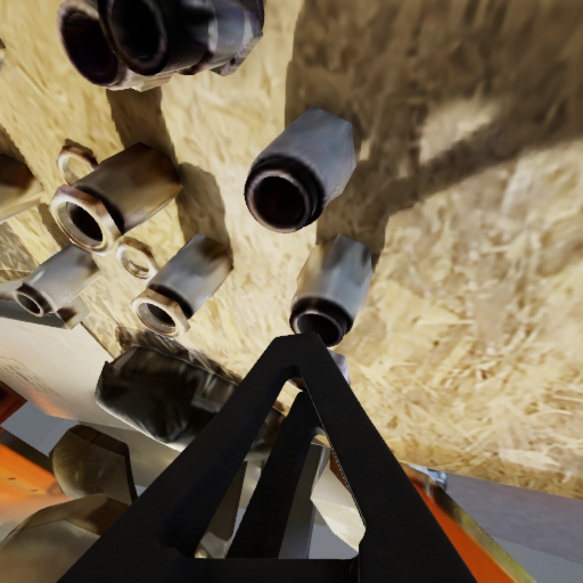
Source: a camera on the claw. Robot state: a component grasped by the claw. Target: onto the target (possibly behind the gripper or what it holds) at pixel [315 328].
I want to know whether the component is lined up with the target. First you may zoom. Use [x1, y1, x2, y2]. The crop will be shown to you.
[260, 300, 380, 420]
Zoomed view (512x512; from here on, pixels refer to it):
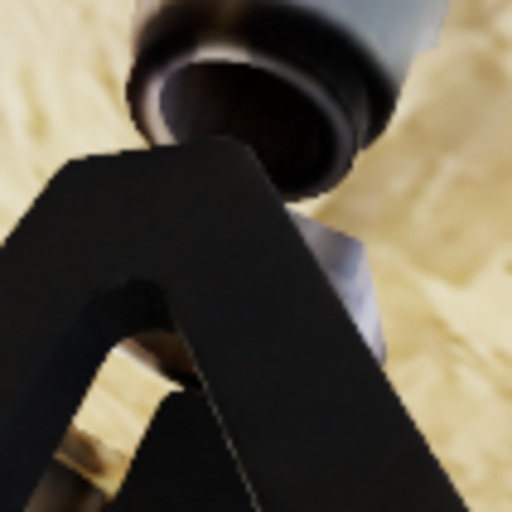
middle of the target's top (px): [239, 121]
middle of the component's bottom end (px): [224, 277]
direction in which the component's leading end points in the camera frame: [0.33, -0.67, 0.66]
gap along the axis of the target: 14.1 mm
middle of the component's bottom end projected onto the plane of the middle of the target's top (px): [270, 153]
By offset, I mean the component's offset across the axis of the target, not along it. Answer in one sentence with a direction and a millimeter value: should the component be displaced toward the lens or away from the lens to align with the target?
It should be displaced 2.4 mm toward the lens.
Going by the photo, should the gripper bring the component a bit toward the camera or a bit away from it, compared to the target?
A bit toward the camera, 2.4 mm.
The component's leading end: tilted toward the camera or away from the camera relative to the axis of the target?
toward
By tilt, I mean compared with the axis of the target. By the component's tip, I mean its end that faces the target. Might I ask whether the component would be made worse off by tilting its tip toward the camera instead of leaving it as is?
Yes
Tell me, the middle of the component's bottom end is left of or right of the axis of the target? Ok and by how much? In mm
right, 3.6 mm
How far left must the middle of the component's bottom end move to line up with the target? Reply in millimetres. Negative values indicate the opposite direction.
3.6
